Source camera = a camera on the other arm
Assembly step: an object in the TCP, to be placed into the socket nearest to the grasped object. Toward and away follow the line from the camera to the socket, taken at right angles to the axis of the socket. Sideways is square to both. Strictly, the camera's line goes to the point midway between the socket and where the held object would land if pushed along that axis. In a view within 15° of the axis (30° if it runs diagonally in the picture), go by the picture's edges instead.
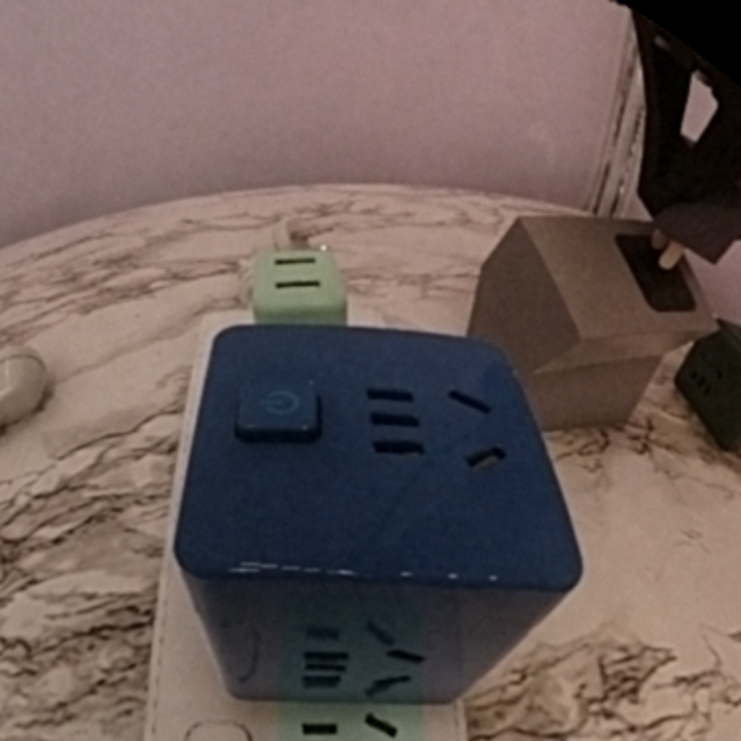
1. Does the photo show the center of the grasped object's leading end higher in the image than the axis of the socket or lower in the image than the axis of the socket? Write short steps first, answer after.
Leading end at (658,256), socket at (657,272)
Gap along the axis ≈ 4.9 mm
Pushed straight in, it lands at (651,261)
Its miss has a component of 12.2 px up in the image
Scale that way ≈ 2.71 px/mm
Offset = 12.2 / 2.71 = 4.5 mm
Answer: Higher
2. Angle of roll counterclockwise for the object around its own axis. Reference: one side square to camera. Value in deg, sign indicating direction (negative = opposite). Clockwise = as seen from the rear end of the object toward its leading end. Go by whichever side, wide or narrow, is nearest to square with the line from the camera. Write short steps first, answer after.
Across its leading end, its midline runs from (652,253) to (664,259)
Square to the camera, that would run from (652,252) to (664,261)
So it's rolled about 30° counterclockwise
Answer: +30
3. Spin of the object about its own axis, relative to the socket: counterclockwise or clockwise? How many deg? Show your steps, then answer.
Across its leading end, its midline runs from (652,253) to (664,259)
Matched to the socket, that would run from (654,256) to (662,257)
So it's rolled about 32° clockwise
Answer: Clockwise, 32 deg
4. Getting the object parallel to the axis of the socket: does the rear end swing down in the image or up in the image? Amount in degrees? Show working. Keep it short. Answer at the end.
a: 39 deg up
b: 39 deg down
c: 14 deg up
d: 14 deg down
Leading end at (658,256)
10 mm back along its center line: (670,239)
If it were straight, that would be at (674,245)
The difference has a component of 7.0 px up in the image
At about 2.86 px/mm, that's 7.0 / 2.86 = 2.4 mm
Its rear end leans asin(2.4 / 10) = 14° that way, so its leading end points down in the image
Answer: d
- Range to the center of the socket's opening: 22.5 cm
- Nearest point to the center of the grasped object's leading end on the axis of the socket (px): (665,267)
